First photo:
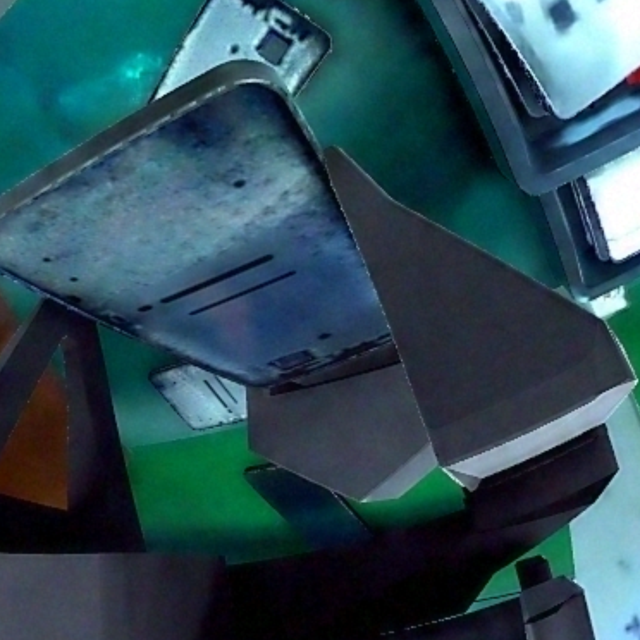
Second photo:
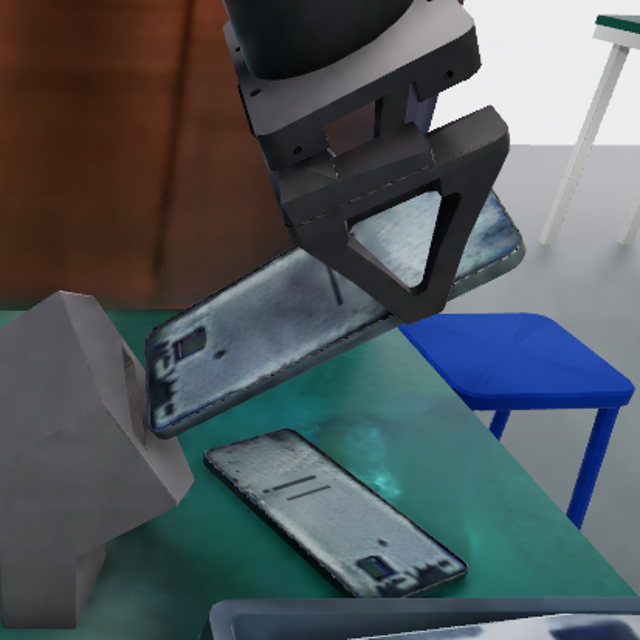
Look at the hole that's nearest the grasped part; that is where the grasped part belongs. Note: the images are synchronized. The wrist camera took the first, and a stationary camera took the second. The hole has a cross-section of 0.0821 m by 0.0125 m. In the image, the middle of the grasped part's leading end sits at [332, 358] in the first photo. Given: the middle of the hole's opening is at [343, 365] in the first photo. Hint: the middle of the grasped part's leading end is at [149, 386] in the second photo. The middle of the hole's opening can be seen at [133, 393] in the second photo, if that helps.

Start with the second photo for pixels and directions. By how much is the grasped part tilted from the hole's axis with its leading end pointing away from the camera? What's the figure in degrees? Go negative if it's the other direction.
+9
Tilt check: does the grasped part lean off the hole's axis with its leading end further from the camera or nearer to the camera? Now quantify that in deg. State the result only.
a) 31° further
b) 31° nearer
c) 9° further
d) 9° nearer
c
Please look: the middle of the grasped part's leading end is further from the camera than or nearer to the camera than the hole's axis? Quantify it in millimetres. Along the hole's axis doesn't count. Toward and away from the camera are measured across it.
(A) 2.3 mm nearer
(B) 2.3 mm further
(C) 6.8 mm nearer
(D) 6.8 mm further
B
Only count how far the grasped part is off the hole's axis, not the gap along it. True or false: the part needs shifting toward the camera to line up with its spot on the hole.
True
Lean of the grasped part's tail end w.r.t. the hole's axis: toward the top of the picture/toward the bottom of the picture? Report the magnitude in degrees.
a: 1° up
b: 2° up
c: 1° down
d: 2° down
d
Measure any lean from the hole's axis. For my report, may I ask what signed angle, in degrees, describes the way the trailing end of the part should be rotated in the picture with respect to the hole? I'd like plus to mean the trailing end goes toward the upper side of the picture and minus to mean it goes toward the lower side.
+2°
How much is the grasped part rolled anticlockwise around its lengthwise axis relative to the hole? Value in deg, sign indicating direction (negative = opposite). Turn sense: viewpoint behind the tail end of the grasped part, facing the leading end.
+8
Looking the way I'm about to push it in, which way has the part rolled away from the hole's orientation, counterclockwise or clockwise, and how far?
Counterclockwise, 8°.
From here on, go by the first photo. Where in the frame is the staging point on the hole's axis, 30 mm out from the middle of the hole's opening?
[314, 350]
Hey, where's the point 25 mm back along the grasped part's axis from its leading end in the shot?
[316, 345]
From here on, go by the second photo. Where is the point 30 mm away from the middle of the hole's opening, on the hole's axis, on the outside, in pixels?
[186, 362]
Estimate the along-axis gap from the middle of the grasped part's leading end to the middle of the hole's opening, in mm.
8.3
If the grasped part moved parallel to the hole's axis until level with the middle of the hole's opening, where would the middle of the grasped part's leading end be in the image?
[135, 394]
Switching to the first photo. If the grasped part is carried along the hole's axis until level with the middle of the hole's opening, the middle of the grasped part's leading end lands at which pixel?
[340, 362]
